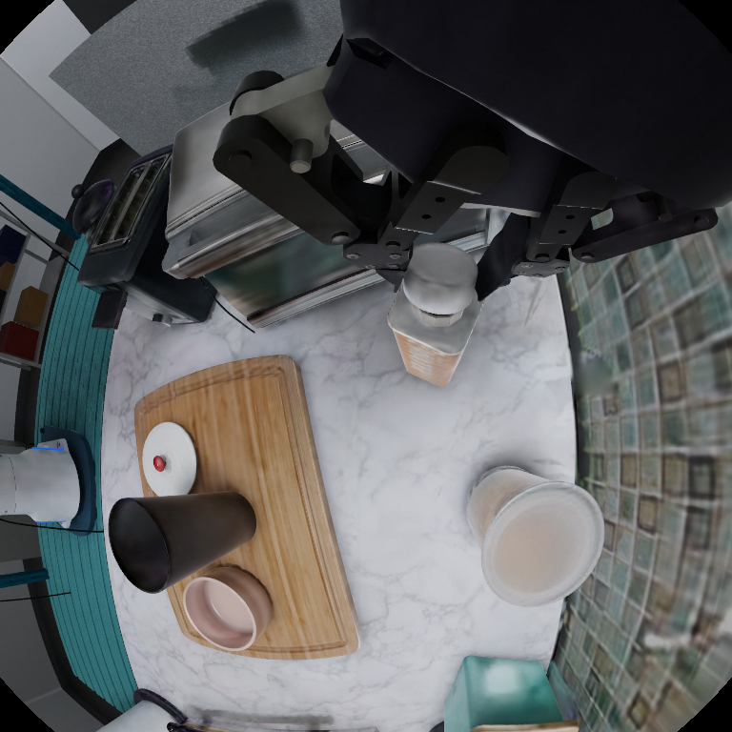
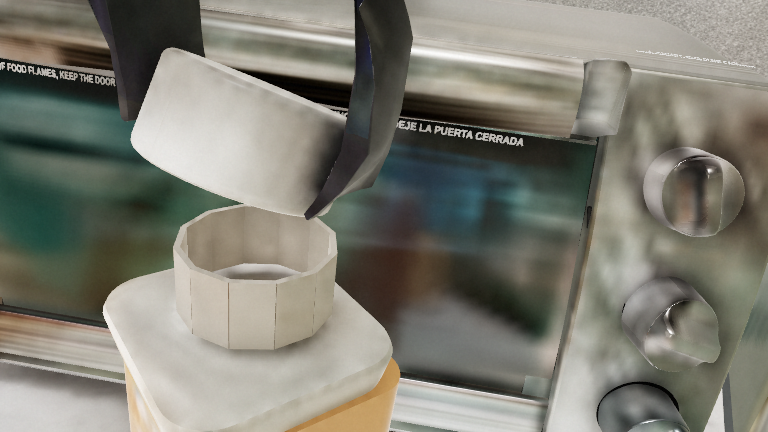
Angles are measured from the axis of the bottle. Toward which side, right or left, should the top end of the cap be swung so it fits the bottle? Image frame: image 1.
left
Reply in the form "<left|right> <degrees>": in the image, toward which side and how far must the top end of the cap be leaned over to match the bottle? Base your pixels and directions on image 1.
left 5.3
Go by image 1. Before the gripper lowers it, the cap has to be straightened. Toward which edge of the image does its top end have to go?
Left
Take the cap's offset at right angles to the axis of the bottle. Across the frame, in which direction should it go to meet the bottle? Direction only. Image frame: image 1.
right
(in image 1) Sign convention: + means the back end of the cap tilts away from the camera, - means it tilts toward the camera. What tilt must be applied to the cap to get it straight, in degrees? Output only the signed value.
-22.7
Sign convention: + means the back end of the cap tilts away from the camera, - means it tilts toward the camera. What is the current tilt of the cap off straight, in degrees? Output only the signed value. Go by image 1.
+22.7
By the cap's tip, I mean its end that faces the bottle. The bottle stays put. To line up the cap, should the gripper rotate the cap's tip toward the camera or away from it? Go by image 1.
Rotate the tip 22.7° away from the camera.
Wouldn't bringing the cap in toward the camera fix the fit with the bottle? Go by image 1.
No
